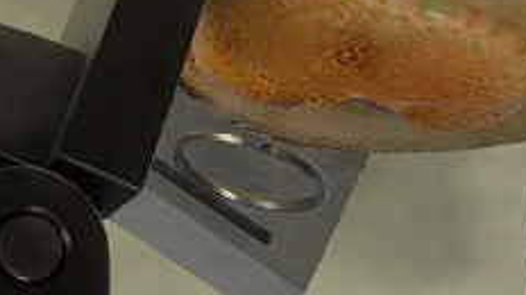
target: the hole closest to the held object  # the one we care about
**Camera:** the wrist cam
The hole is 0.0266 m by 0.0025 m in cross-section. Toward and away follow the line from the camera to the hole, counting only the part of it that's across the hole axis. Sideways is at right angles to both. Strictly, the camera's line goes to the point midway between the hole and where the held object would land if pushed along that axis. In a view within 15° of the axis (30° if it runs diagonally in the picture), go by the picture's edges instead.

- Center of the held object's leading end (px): x=220, y=192
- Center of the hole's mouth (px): x=211, y=201
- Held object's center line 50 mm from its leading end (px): x=358, y=98
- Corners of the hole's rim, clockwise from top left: x=153, y=154, x=274, y=235, x=268, y=247, x=146, y=166
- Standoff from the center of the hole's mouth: 13.1 mm
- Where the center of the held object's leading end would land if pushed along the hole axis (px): x=194, y=209

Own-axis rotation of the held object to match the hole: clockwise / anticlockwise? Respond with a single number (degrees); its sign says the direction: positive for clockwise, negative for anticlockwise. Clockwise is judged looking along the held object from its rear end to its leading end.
11

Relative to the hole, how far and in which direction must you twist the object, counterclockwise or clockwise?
Twist it 11° clockwise.

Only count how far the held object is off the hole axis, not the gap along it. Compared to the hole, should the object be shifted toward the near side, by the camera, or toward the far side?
Toward the far side, 3.5 mm.

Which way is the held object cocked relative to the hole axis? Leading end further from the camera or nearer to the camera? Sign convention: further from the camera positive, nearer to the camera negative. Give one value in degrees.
-1

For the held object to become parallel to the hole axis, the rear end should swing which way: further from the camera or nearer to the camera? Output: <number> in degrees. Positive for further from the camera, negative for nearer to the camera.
-1

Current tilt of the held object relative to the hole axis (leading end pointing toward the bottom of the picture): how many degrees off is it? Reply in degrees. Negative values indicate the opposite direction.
1
